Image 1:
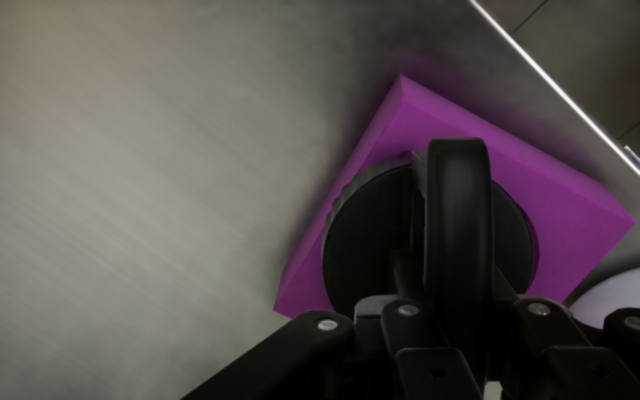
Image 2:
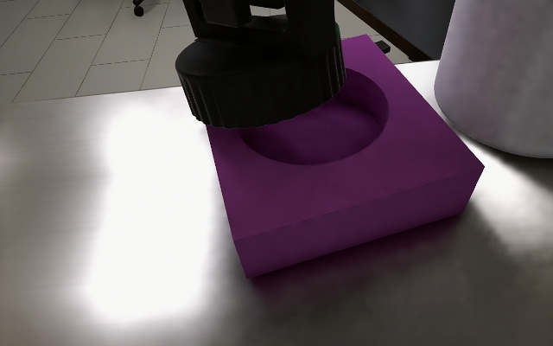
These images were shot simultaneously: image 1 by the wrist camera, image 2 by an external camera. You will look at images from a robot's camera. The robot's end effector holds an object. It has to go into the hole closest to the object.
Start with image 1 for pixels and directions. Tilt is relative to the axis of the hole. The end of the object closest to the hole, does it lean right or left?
It leans left.
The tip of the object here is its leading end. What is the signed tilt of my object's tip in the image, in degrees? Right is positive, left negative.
-7°
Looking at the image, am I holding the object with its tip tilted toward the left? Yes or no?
Yes
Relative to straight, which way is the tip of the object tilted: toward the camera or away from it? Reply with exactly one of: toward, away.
away
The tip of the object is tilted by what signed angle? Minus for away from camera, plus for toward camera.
-12°
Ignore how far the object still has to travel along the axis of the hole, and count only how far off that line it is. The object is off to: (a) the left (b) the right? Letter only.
a
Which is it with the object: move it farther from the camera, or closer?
Move it farther from the camera, 16.2 mm.
